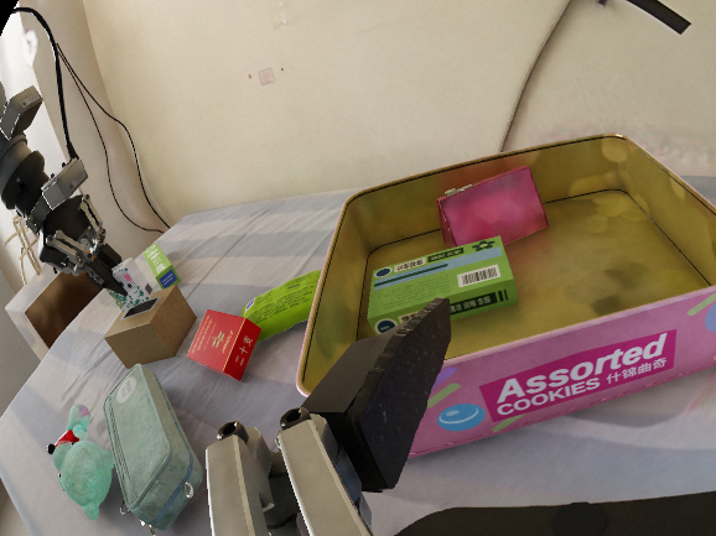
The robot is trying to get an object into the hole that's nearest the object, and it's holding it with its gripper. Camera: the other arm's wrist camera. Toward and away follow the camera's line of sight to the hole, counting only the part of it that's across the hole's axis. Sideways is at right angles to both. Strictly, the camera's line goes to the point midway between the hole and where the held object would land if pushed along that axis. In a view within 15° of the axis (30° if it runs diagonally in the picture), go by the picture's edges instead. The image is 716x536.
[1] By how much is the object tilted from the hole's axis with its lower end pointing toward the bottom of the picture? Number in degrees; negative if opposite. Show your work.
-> Lower end at (138, 301)
50 mm back along its center line: (114, 269)
If it were straight, that would be at (117, 266)
The difference has a component of 3.5 px toward the bottom of the picture
At about 0.85 px/mm, that's 3.5 / 0.85 = 4.1 mm
Its tail end leans asin(4.1 / 50) = 5° that way, so its lower end points toward the top of the picture
Answer: -5
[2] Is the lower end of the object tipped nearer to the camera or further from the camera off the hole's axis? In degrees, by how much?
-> 2 deg further
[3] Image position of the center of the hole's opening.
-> (140, 308)
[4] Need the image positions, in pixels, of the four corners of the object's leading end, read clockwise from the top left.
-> (128, 303), (155, 289), (150, 300), (123, 313)
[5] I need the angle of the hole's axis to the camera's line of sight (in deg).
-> 73
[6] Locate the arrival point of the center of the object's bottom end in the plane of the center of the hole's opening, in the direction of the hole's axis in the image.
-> (142, 307)
